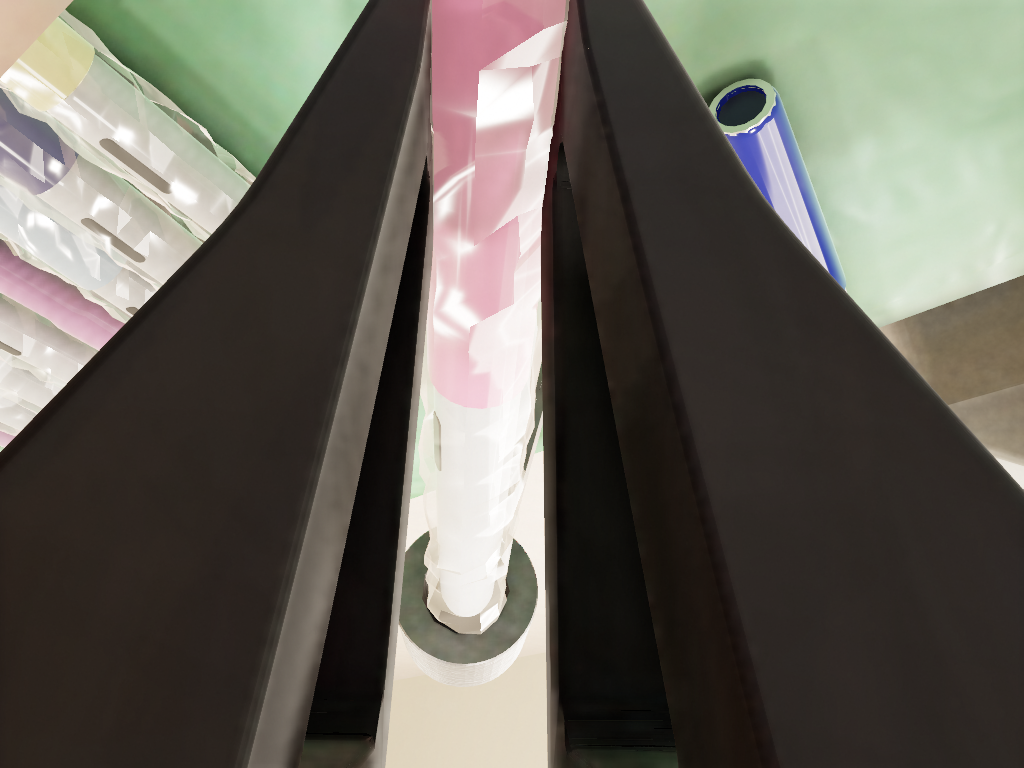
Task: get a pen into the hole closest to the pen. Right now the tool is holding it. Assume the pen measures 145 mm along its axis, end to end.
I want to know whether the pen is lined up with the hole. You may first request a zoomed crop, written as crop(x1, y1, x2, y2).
crop(250, 410, 560, 720)
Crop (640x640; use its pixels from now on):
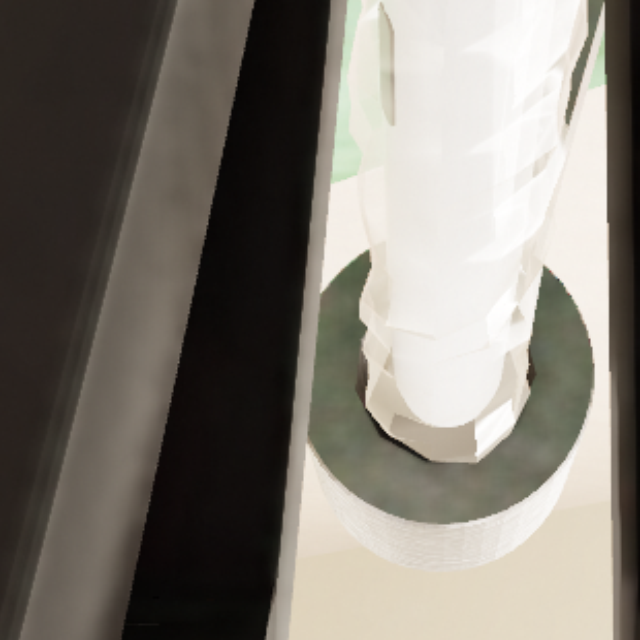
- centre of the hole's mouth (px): (445, 369)
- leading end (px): (447, 388)
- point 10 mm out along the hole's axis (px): (446, 344)
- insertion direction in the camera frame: [-0.06, 0.48, 0.87]
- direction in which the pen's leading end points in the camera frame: [-0.07, 0.59, 0.80]
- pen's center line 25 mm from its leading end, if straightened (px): (449, 320)
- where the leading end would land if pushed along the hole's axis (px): (447, 396)

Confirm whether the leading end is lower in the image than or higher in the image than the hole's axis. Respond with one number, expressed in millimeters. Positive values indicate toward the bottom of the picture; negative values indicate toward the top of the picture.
3

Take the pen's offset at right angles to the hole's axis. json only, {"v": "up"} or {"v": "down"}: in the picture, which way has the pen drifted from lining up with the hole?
{"v": "down"}

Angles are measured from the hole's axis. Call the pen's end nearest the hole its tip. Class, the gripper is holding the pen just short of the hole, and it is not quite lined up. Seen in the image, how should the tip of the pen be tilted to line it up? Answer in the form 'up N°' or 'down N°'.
up 8°

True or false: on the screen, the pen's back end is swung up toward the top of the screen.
True

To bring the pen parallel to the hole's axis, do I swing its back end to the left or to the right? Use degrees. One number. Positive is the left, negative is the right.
0

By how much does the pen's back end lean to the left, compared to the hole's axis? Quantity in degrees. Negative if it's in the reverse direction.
0
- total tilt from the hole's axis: 8 deg
